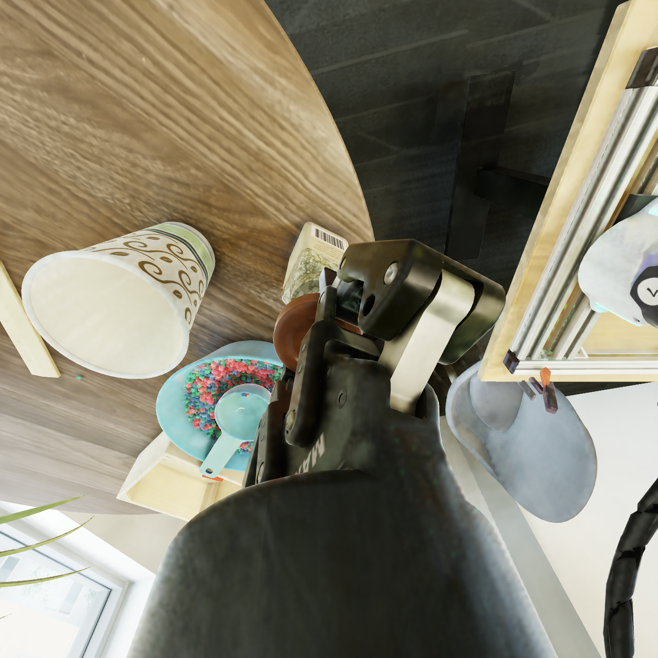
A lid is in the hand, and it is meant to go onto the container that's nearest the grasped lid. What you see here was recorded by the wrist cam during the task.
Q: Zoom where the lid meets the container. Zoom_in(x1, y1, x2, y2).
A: zoom_in(250, 220, 400, 370)
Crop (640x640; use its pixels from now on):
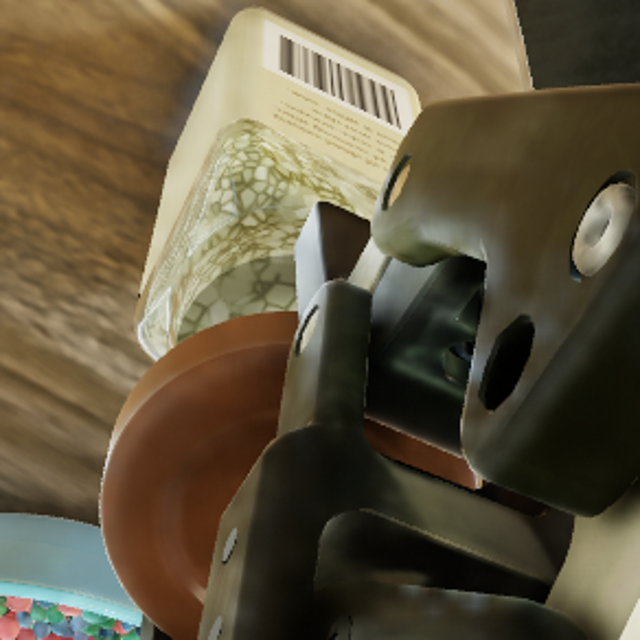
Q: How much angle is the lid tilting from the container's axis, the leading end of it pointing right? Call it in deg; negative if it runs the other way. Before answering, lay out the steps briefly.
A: Leading end at (288, 476)
10 mm back along its center line: (290, 518)
If it were straight, that would be at (288, 524)
The difference has a component of 2.2 px right
At about 8.48 px/mm, that's 2.2 / 8.48 = 0.3 mm
Its back end leans asin(0.3 / 10) = 2° that way, so its leading end points left
Answer: -2
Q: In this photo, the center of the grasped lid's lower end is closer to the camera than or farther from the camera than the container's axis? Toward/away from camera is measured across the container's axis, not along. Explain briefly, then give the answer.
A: Leading end at (288, 476), container at (290, 366)
Gap along the axis ≈ 31.1 mm
Pushed straight on, it lands at (287, 353)
Its miss has a component of 12.5 px closer to the camera
Scale that way ≈ 6.0 px/mm
Offset = 12.5 / 6.0 = 2.1 mm
Answer: closer
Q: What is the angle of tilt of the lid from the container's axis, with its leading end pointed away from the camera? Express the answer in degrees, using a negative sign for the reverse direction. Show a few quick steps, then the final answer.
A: If it were straight, the lid would be seen about 35° from end-on
It's seen about 30° from end-on
Its back end leans 35 - 30 = 5° closer to the camera, so its leading end points farther from the camera
Answer: 5
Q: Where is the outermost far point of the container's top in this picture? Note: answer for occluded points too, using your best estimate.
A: (291, 470)
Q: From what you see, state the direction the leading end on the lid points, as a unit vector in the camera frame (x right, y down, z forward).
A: [-0.06, -0.50, 0.87]
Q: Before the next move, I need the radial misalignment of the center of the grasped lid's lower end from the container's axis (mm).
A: 2.1 mm
